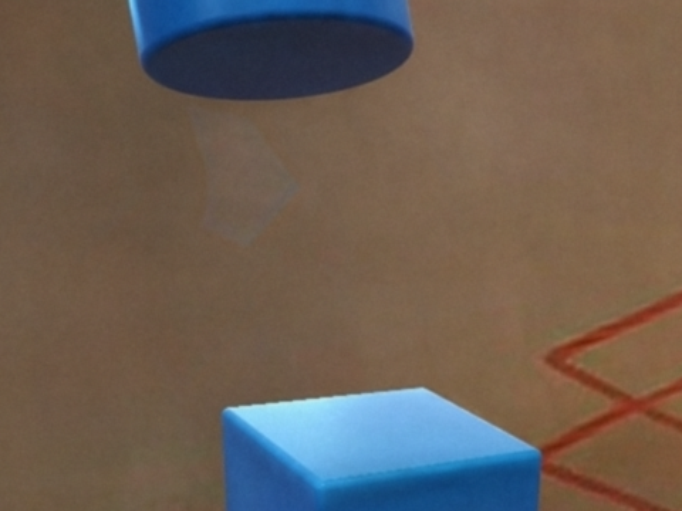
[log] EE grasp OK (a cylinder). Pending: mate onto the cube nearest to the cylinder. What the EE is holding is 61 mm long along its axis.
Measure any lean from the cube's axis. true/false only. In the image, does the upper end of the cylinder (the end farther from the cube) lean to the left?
true

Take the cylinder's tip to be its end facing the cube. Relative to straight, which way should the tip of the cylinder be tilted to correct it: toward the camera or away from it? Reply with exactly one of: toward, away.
away

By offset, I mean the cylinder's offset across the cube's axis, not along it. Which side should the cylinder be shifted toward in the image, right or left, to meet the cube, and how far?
Right, 11 mm

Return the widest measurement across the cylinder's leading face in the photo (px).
275 px

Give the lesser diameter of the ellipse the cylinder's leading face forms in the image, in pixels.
84 px

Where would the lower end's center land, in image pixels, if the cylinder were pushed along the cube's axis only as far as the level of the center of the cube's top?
(289, 412)

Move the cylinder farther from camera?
No

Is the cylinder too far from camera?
Yes

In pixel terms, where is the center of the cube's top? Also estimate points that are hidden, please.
(378, 428)
